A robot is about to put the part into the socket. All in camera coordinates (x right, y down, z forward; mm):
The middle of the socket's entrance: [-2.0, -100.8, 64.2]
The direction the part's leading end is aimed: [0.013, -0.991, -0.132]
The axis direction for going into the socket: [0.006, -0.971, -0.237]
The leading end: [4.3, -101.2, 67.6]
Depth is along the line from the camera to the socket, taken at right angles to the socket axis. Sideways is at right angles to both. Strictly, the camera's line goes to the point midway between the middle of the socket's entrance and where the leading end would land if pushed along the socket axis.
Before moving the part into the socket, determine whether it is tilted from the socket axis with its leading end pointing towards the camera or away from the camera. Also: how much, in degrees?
6.2° away
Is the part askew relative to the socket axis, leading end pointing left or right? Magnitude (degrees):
0.4° right
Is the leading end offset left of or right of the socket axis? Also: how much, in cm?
0.6 cm right
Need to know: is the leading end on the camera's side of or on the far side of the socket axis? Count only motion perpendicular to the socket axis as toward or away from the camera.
Far side
